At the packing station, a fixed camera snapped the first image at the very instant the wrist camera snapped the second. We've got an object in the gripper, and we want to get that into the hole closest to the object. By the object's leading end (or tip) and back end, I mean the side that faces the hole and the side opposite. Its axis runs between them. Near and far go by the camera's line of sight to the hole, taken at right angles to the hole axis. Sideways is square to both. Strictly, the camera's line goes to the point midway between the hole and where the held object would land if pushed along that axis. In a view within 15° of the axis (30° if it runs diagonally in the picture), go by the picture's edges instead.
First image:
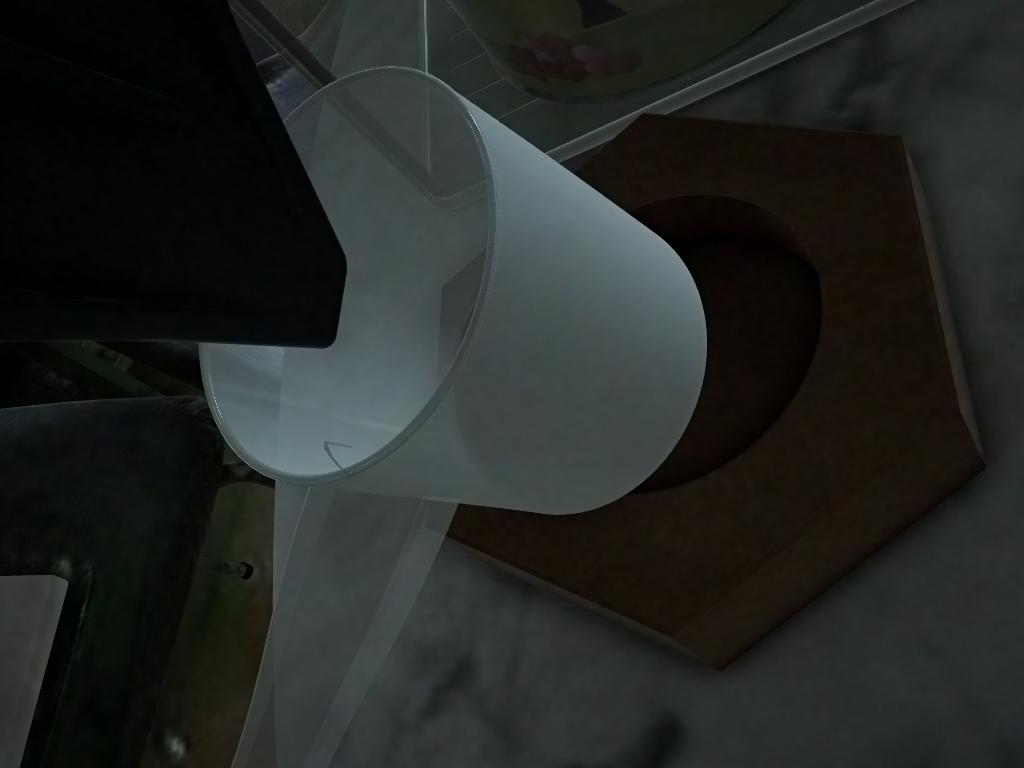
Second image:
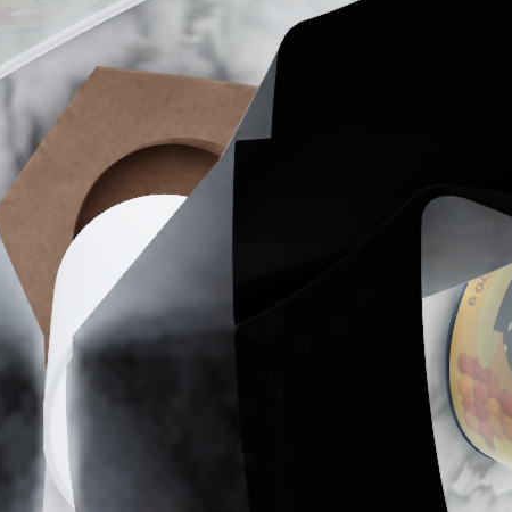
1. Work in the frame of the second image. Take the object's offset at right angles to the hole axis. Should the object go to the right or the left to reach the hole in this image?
The right

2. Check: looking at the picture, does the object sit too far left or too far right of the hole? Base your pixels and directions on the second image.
Too far left

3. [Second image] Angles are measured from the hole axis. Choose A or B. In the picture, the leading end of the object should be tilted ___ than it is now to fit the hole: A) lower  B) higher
A

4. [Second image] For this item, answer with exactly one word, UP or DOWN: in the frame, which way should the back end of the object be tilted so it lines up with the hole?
UP

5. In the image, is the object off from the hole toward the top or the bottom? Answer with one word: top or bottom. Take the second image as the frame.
bottom

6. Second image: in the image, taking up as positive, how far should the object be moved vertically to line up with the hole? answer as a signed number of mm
+9.1 mm
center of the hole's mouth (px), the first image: (653, 336)
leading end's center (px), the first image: (574, 364)
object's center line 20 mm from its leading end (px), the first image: (489, 331)
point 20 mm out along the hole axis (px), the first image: (592, 264)
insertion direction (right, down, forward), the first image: [0.50, 0.44, 0.74]
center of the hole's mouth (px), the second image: (184, 249)
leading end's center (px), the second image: (158, 295)
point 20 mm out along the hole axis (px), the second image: (207, 255)
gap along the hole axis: 6.2 mm
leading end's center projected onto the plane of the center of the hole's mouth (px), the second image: (154, 291)
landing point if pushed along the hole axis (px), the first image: (593, 383)

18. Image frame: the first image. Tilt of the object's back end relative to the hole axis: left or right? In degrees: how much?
left, 13°

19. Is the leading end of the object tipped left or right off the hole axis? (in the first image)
right
